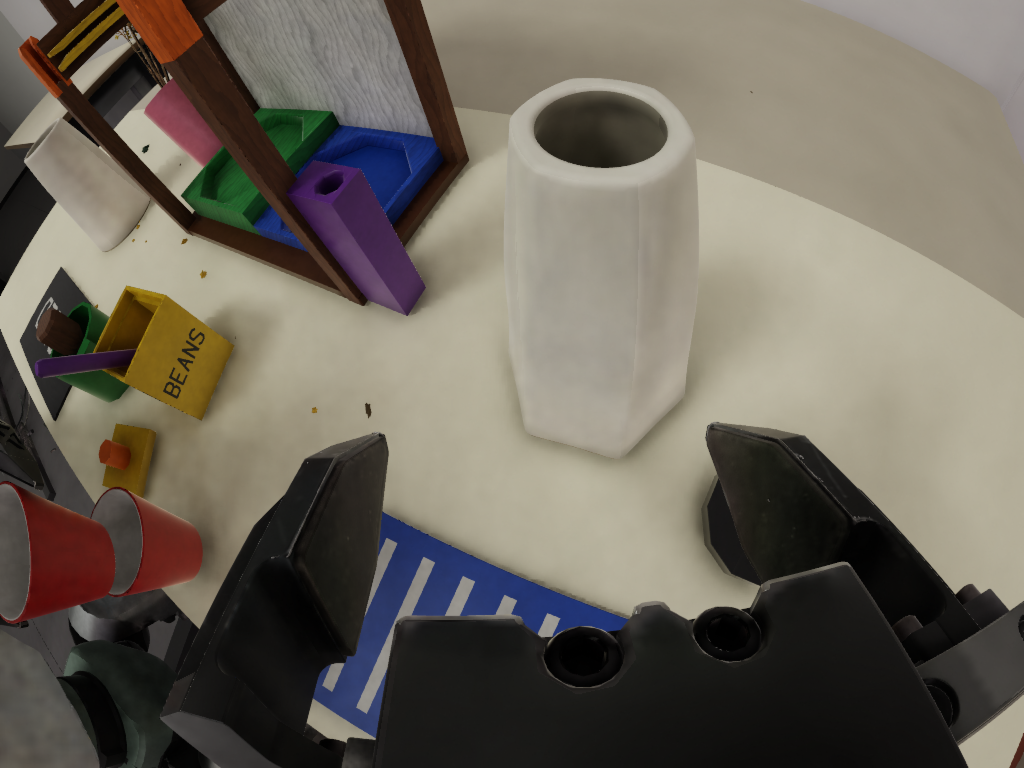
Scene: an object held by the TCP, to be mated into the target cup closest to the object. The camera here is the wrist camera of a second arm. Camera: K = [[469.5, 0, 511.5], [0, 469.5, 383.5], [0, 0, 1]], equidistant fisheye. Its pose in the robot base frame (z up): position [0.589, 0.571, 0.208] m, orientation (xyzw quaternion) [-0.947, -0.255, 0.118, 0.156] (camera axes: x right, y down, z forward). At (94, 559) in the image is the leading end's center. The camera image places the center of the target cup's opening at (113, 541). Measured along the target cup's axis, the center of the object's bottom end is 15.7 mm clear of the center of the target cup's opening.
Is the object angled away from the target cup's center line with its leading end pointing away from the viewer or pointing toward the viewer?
Away
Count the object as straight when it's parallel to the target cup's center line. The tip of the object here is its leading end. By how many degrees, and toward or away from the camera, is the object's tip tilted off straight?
3.8 degrees, away from the camera.
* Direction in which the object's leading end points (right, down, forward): [0.07, 0.31, 0.95]
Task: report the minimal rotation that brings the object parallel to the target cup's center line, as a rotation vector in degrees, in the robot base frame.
[0, -5, 0]
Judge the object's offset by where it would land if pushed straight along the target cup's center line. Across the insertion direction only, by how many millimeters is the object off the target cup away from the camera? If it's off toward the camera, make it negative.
-6.9 mm
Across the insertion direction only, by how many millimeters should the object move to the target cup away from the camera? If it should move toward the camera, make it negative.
+6.9 mm
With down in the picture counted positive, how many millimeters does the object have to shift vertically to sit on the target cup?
-9.8 mm
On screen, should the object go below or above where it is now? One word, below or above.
above
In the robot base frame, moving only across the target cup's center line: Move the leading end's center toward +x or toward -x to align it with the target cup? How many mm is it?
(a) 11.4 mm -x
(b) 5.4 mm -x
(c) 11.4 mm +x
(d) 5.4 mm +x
a
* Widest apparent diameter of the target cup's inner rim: 104 px
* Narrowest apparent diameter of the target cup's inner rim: 53 px
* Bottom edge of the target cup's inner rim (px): (112, 593)
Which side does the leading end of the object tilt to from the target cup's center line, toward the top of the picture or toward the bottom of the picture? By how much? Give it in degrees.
Up, 3.4°
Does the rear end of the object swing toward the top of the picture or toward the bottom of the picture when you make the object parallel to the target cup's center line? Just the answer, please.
Up
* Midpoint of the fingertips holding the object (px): (24, 561)
